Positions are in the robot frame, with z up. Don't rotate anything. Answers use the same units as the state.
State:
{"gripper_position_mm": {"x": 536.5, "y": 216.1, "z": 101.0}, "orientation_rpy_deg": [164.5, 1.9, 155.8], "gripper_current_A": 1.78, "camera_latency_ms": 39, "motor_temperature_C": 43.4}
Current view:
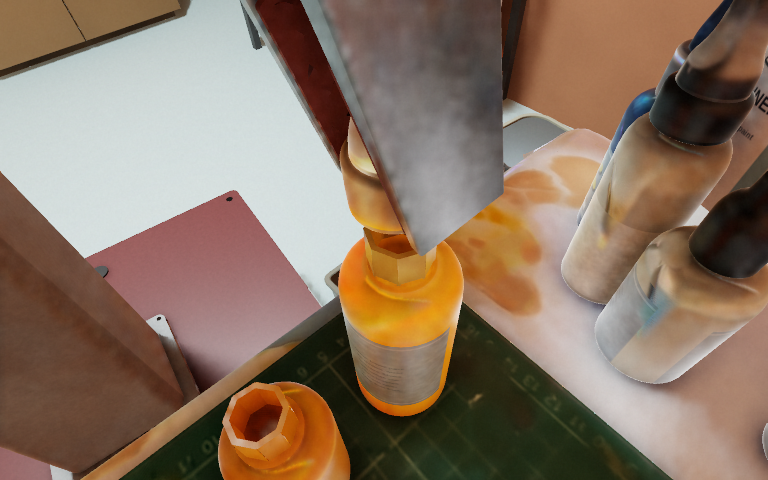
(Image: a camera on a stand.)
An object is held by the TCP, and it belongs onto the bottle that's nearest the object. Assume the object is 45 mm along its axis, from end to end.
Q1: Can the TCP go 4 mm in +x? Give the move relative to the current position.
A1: {"x": 4.0, "y": 0.0, "z": 0.0}
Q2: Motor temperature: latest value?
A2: 43.4 C
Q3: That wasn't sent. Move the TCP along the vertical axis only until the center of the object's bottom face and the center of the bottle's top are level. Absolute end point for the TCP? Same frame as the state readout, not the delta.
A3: {"x": 536.5, "y": 216.1, "z": 93.7}
